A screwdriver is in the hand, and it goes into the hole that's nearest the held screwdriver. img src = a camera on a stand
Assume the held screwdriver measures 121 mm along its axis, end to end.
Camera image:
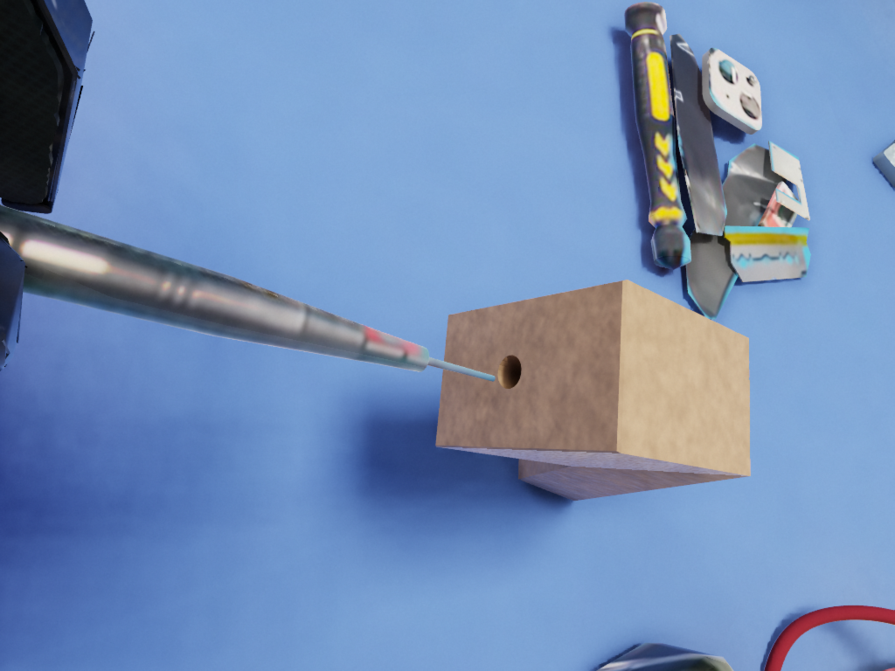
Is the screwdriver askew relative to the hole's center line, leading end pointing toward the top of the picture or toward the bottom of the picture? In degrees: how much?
Down, 1°
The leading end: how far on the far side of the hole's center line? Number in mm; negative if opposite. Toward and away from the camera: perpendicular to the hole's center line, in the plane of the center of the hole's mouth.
+1.8
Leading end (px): (493, 378)
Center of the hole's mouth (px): (509, 371)
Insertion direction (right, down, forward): [0.74, 0.22, 0.63]
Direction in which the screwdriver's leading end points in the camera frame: [0.74, 0.23, 0.64]
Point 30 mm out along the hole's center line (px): (392, 340)
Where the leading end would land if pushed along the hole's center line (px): (501, 380)
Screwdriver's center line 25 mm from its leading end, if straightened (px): (396, 354)
